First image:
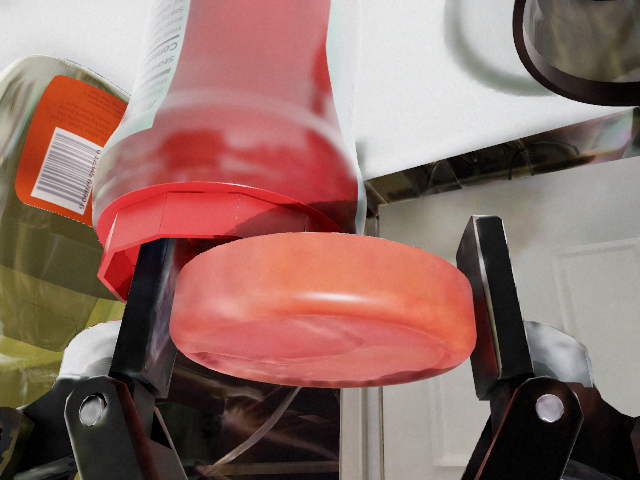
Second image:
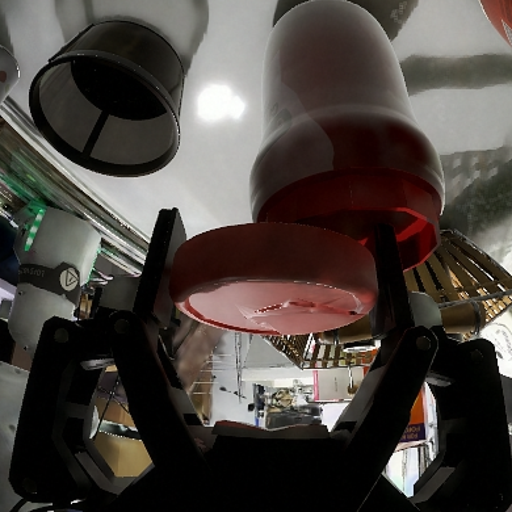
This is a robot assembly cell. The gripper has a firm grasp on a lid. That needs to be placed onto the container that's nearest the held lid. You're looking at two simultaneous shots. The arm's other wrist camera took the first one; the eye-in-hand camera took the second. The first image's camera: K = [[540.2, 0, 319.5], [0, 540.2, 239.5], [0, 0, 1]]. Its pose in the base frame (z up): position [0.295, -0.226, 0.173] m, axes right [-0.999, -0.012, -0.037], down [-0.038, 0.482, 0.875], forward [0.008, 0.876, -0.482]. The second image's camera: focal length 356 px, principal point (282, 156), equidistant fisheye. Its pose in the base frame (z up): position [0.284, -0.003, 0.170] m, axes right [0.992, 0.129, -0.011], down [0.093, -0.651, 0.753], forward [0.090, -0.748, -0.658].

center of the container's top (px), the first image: (223, 292)
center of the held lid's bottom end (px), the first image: (323, 298)
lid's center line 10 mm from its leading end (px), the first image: (322, 341)
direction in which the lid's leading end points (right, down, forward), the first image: [0.04, -0.88, 0.46]
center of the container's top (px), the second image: (353, 255)
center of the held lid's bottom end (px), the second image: (273, 273)
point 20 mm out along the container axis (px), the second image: (358, 314)
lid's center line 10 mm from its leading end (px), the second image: (273, 302)
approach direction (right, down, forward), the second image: [0.01, -0.75, 0.66]
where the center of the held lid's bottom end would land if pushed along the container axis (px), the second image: (274, 262)
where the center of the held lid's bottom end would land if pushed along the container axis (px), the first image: (324, 282)
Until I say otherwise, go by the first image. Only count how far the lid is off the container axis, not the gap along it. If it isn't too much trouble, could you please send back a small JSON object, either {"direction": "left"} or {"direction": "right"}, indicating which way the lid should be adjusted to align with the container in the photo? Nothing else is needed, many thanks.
{"direction": "left"}
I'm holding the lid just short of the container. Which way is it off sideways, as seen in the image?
Right.
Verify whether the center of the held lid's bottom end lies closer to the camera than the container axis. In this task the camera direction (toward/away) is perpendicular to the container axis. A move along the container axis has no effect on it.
yes
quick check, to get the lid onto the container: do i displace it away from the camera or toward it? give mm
away from the camera, 11.1 mm
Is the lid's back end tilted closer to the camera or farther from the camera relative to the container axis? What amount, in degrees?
farther, 1 deg
